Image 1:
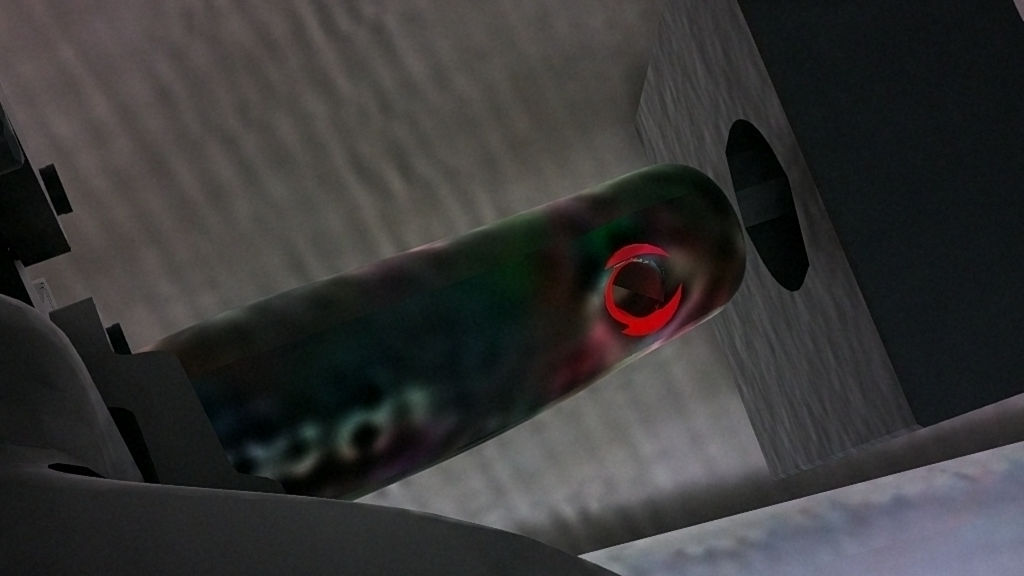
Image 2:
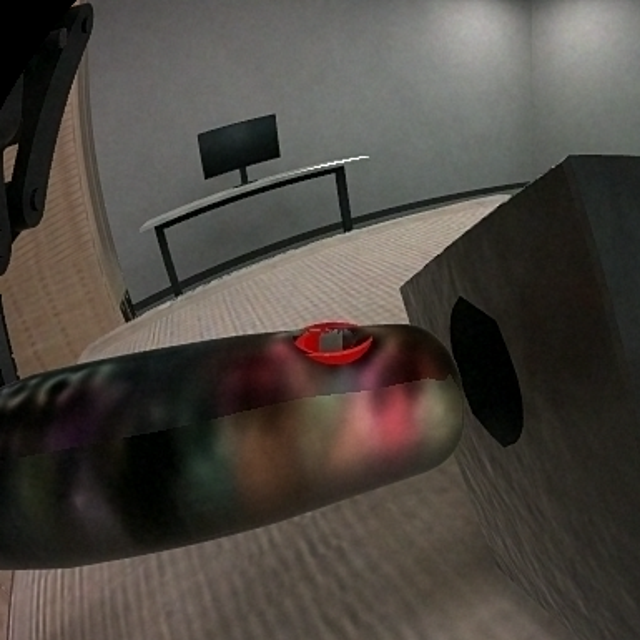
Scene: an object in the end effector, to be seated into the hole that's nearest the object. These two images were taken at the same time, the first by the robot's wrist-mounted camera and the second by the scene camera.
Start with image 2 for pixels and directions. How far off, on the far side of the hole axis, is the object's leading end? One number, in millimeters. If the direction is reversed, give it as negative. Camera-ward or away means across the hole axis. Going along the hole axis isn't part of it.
-0.2
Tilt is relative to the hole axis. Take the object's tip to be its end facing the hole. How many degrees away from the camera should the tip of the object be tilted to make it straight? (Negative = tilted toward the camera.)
-9°
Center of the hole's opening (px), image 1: (764, 205)
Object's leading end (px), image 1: (720, 220)
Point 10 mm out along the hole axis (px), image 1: (704, 225)
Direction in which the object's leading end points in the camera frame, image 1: [0.89, -0.40, 0.22]
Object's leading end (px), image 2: (447, 386)
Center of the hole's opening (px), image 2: (482, 374)
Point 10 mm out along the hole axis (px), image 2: (434, 392)
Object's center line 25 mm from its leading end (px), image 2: (315, 419)
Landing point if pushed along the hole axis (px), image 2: (482, 373)
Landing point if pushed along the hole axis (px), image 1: (765, 205)
